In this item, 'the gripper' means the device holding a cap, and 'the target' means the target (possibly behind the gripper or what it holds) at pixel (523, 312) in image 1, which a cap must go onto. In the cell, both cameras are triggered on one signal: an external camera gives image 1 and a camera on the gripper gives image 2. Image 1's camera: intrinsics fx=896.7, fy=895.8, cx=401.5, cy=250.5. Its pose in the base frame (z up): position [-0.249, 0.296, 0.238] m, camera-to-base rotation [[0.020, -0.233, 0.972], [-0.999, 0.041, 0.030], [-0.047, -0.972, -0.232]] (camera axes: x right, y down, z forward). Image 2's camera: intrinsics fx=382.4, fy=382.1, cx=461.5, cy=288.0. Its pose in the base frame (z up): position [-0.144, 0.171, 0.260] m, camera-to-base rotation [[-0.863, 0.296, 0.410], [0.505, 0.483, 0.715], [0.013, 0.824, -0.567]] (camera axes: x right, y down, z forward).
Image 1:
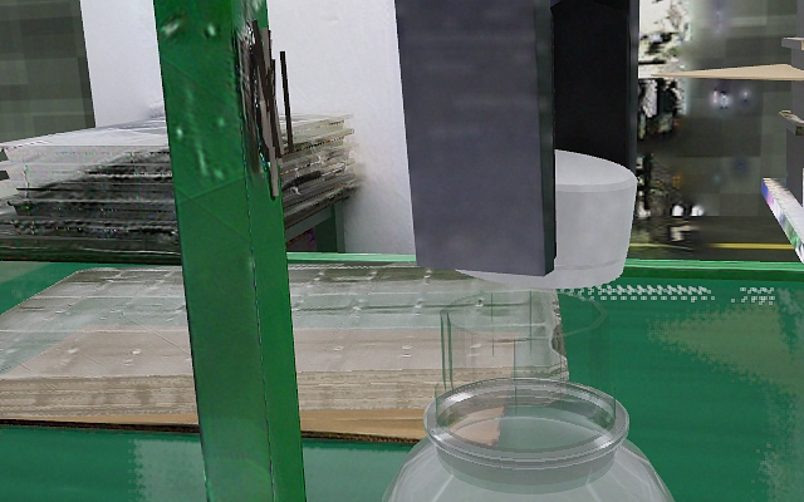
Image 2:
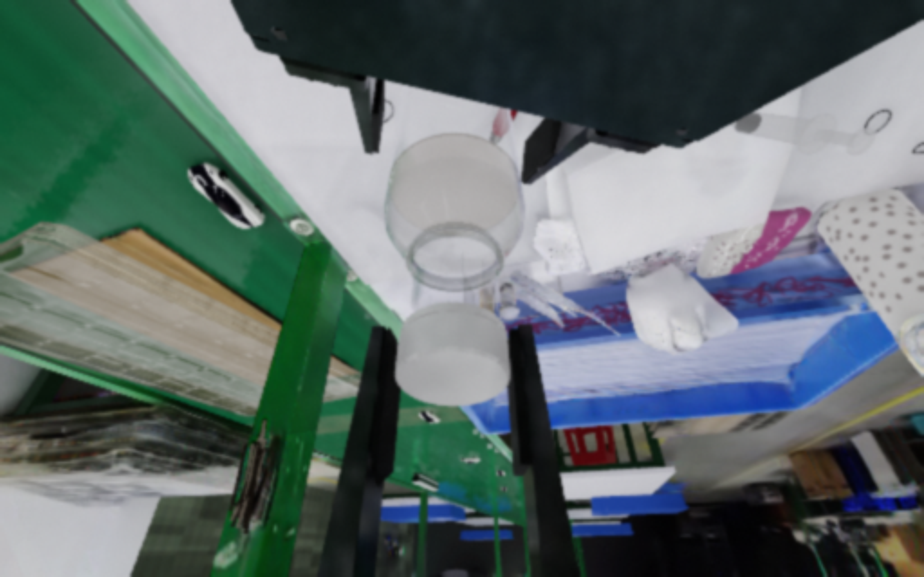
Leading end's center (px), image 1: (523, 255)
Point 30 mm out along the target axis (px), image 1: (520, 161)
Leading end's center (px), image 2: (453, 335)
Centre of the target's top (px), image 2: (455, 309)
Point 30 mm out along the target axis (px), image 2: (455, 385)
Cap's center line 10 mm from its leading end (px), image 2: (453, 359)
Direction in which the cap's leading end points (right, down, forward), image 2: [0.00, -0.74, 0.68]
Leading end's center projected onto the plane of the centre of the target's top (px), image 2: (453, 308)
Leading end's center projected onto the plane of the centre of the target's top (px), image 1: (524, 311)

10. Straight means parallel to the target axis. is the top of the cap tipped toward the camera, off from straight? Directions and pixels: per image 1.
yes

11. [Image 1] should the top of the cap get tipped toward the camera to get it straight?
no

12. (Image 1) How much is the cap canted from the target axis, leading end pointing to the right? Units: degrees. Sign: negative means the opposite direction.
-8

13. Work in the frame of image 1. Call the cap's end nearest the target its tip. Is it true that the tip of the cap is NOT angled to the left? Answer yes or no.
no

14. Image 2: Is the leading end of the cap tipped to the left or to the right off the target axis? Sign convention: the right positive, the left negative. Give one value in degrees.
1
